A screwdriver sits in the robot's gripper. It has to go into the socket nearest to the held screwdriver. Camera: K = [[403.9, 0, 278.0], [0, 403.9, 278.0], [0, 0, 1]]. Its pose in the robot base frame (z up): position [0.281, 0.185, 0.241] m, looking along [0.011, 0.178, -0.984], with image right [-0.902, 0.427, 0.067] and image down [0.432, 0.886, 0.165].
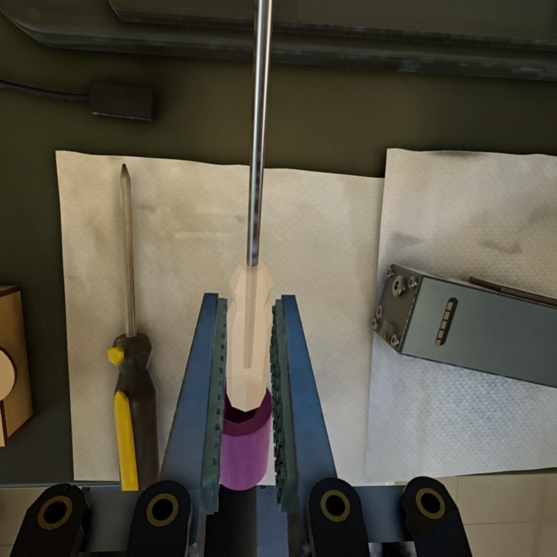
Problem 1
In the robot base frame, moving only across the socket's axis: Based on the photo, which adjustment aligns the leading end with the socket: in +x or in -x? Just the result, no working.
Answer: +x
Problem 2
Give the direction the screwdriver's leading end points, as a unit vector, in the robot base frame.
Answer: [0.39, 0.73, -0.57]
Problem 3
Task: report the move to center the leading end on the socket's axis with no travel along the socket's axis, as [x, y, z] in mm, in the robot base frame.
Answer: [2.7, -1.7, -0.5]
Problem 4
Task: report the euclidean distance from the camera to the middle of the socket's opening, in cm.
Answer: 18.2 cm
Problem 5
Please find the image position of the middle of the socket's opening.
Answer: (238, 403)
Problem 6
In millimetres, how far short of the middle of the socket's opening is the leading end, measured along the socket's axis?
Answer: 7.4 mm
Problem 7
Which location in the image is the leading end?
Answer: (246, 395)
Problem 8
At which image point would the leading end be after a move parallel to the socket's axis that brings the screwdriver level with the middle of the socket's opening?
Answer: (246, 404)
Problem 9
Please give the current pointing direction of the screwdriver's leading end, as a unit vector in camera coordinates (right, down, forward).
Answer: [-0.08, 0.72, 0.69]
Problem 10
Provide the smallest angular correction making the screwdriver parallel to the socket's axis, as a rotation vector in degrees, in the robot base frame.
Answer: [0, 1, 1]
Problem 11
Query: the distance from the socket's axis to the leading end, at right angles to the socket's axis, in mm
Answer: 3.3 mm
